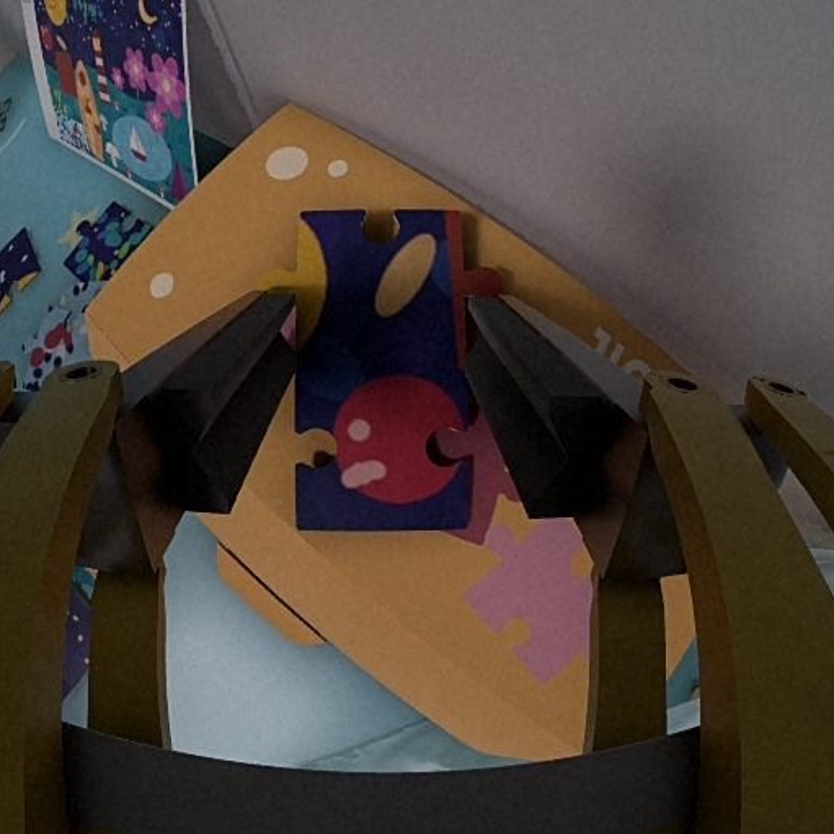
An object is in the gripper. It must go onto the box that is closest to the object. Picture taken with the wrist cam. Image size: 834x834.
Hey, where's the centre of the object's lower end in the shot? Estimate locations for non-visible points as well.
(380, 364)

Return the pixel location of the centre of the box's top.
(436, 394)

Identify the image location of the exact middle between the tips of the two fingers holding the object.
(381, 329)

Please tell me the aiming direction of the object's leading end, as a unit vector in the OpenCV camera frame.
[-0.01, 0.07, 1.00]

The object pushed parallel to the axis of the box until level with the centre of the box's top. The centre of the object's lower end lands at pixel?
(382, 372)

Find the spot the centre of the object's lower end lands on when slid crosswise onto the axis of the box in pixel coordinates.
(437, 387)

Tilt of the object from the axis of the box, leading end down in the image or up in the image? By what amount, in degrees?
Up, 8°

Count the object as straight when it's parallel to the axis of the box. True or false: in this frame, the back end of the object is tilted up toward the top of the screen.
False

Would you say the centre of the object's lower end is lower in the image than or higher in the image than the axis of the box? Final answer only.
Higher

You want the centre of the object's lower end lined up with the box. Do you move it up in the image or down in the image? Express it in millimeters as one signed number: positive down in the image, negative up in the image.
+6.5

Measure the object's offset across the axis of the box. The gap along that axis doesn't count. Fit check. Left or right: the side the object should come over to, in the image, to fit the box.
Right

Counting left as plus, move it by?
-15.0 mm
